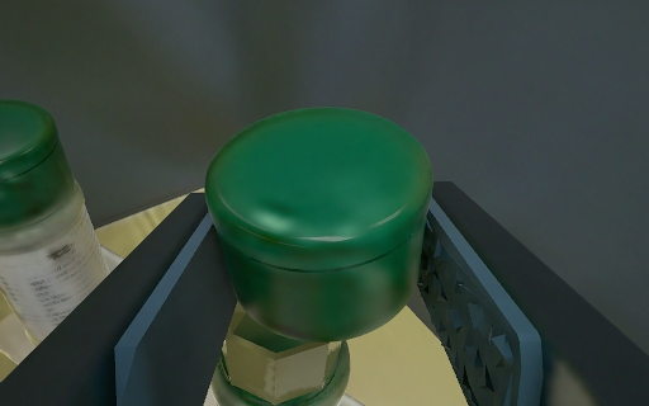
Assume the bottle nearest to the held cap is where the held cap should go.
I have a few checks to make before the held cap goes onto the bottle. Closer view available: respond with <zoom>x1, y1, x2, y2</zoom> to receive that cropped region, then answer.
<zoom>120, 6, 520, 406</zoom>
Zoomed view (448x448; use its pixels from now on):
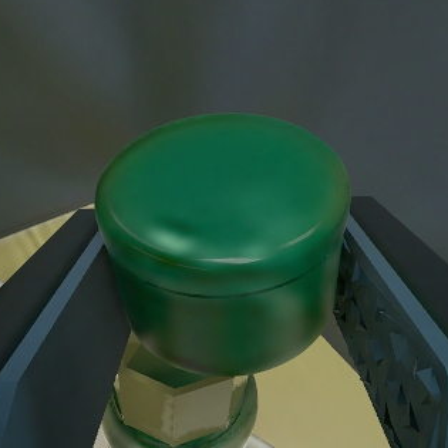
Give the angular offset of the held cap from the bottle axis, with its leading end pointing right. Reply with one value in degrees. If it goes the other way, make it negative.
+7
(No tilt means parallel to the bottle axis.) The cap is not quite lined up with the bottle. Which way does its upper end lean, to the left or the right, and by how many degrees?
To the left, 7°
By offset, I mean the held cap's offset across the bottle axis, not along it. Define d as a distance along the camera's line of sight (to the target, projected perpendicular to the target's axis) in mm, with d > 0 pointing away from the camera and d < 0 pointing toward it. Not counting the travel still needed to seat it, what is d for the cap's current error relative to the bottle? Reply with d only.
-4
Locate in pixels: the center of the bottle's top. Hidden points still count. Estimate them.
[180, 326]
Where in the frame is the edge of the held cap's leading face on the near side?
[227, 378]
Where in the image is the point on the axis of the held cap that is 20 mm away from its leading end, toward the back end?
[222, 191]
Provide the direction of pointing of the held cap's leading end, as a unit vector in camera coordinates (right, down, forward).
[0.05, 0.75, 0.66]
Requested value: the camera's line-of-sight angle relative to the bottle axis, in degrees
35°
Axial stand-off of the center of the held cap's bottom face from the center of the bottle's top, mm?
17 mm
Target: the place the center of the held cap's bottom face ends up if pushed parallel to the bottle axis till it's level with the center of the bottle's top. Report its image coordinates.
[222, 345]
